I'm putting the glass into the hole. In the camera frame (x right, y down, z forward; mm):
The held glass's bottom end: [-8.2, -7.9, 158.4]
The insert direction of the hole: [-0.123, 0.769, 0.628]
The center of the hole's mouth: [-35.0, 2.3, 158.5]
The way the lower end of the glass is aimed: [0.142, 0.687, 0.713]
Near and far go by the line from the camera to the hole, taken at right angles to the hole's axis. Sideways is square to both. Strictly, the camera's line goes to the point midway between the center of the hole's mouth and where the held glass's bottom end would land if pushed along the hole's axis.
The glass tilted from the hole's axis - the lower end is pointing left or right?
Right
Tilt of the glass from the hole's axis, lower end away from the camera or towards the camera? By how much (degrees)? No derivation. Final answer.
5.8° away
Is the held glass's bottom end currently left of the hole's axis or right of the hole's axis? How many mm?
25.9 mm right
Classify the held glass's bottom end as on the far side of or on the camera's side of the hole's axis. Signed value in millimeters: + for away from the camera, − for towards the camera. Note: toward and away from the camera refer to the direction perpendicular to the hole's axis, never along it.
4.4
